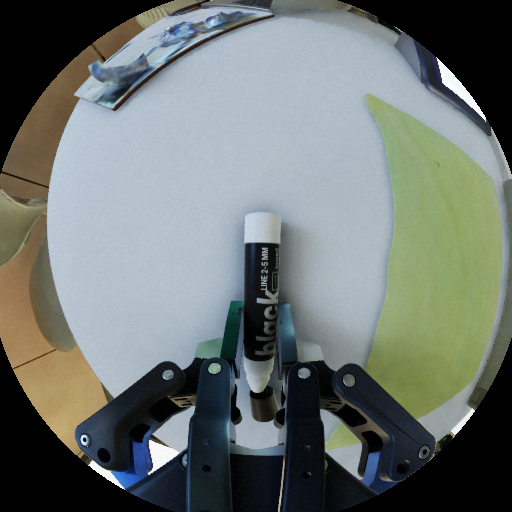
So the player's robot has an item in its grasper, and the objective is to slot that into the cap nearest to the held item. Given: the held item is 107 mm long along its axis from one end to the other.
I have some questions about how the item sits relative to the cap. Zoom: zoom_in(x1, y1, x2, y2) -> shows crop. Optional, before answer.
zoom_in(220, 310, 320, 410)
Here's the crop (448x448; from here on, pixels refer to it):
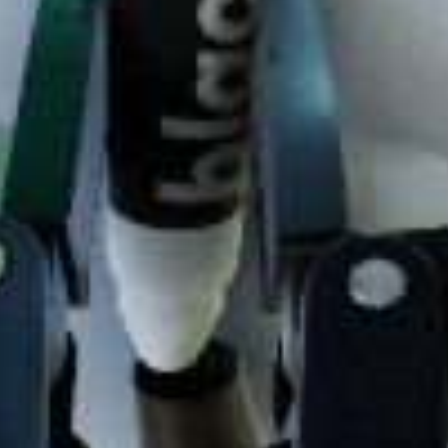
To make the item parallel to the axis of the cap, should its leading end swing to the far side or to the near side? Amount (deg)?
1° to the near side
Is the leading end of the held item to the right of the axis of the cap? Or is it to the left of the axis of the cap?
left
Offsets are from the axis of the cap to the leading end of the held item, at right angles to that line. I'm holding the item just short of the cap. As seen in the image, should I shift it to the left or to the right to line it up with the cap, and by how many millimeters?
To the right, 1.9 mm
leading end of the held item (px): (168,353)
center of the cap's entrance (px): (185,368)
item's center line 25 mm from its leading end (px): (173,217)
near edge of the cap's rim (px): (191,399)
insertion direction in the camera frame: [0.14, 0.99, -0.01]
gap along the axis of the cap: 3.6 mm
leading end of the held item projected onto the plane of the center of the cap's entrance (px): (172,370)
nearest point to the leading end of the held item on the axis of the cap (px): (181,351)
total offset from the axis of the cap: 1.9 mm
